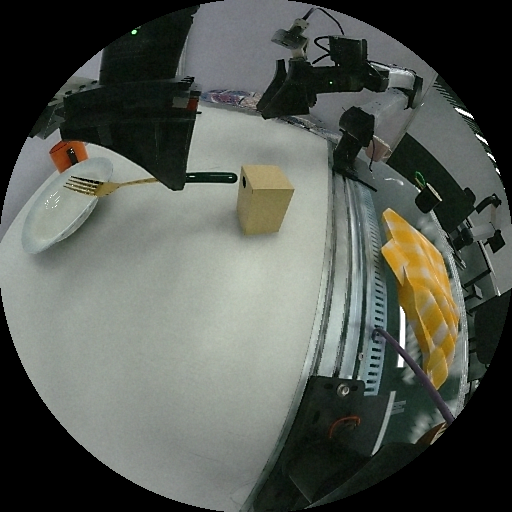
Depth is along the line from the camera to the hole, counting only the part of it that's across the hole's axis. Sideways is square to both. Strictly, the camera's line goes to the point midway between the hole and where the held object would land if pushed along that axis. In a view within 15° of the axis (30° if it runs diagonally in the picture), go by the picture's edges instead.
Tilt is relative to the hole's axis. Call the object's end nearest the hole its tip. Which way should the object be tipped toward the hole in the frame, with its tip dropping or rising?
rising
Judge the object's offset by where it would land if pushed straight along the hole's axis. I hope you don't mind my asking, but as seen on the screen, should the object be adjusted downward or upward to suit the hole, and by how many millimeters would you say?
Downward, 4.6 mm
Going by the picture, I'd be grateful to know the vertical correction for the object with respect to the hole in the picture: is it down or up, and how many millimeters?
Down, 4.6 mm
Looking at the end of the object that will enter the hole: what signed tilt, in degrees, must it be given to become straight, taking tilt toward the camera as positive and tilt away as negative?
3.0°
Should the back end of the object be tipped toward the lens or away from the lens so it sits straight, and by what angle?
Away from the lens, 3.0°
